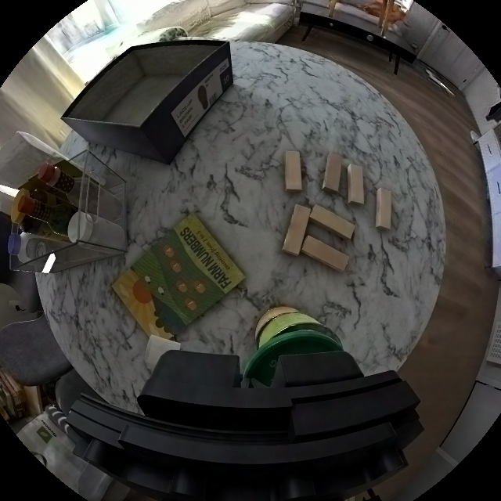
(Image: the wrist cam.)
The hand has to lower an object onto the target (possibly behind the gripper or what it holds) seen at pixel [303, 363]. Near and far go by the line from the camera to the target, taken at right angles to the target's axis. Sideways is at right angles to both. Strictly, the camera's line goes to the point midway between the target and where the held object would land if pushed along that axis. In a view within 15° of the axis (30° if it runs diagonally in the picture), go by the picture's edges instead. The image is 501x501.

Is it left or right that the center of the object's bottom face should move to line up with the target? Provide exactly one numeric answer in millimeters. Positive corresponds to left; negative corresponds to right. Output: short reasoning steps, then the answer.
Leading end at [297, 379], target at [303, 363]
Gap along the axis ≈ 32.2 mm
Pushed straight on, it lands at [291, 364]
Its miss has a component of 11.3 px left
Scale that way ≈ 1.05 px/mm
Offset = 11.3 / 1.05 = 10.8 mm
=> -10.8
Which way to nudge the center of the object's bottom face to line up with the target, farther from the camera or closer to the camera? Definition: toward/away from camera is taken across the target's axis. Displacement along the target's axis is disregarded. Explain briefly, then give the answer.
Leading end at [297, 379], target at [303, 363]
Gap along the axis ≈ 32.2 mm
Pushed straight on, it lands at [291, 364]
Its miss has a component of 4.7 px closer to the camera
Scale that way ≈ 0.88 px/mm
Offset = 4.7 / 0.88 = 5.3 mm
=> Farther
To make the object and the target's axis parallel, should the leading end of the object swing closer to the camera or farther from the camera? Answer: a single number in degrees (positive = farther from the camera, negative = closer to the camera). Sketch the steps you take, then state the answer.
Leading end at [297, 379]
10 mm back along its center line: [300, 385]
If it were straight, that would be at [299, 385]
The difference has a component of 0.5 px farther from the camera
At about 1.02 px/mm, that's 0.5 / 1.02 = 0.5 mm
Its tail end leans asin(0.5 / 10) = 3° that way, so its leading end points closer to the camera
=> +3
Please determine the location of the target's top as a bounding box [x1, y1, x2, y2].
[259, 322, 343, 399]
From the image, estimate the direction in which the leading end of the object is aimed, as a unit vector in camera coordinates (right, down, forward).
[0.00, 0.09, 1.00]
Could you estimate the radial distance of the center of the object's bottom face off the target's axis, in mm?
12.0 mm
